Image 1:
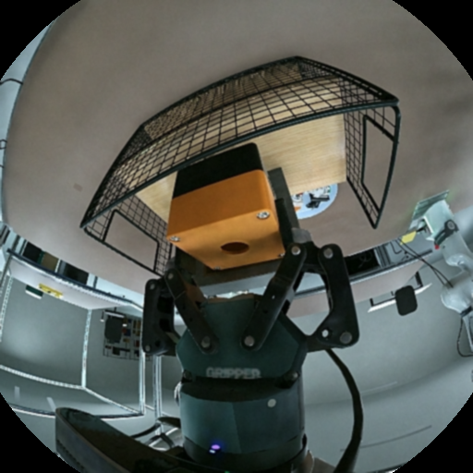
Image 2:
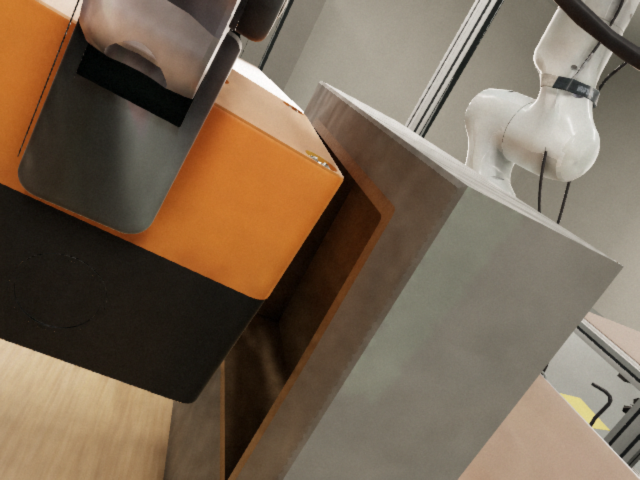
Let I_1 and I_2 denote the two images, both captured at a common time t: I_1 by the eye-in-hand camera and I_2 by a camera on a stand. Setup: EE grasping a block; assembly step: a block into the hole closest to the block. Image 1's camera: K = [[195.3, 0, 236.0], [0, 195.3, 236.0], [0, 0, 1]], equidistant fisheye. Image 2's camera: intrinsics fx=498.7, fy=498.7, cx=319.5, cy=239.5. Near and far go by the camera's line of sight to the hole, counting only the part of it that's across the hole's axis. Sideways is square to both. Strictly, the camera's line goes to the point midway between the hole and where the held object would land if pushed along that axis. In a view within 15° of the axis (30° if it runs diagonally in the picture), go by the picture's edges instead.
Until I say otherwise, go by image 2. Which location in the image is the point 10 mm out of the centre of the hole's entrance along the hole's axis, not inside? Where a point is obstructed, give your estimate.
[242, 261]
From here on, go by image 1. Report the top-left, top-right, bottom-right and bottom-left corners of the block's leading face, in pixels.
[215, 215], [275, 198], [287, 256], [216, 270]
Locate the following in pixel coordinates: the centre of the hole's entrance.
[239, 235]
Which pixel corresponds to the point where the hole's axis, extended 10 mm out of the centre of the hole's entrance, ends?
[235, 230]
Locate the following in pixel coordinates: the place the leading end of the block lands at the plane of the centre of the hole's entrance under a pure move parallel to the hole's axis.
[249, 236]
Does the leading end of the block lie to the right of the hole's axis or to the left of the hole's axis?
Right
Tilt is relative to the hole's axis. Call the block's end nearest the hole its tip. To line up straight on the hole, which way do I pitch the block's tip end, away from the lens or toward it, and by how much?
Toward the lens, 4.9°
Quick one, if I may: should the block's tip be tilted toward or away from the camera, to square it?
Toward
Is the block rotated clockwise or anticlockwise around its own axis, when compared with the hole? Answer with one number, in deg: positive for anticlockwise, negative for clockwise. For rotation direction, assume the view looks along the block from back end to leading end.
-0.9
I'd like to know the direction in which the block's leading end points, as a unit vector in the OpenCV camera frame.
[0.36, 0.43, 0.83]
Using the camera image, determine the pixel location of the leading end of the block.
[247, 233]
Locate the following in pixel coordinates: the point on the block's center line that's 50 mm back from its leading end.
[226, 205]
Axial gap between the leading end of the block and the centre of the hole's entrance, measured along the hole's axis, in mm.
5.3 mm
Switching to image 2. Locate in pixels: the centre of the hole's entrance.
[277, 274]
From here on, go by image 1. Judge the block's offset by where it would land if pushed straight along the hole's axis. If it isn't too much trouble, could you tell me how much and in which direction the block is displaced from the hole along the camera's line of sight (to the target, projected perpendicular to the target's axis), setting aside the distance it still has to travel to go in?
7.8 mm toward the camera
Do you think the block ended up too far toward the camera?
Yes
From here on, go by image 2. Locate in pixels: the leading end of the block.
[262, 239]
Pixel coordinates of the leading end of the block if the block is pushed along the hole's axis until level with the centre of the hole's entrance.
[279, 246]
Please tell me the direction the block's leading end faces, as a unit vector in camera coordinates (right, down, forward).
[0.83, 0.44, 0.33]
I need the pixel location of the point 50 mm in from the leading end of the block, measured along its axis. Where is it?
[84, 149]
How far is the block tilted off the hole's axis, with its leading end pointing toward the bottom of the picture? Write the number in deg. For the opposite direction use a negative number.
5.0
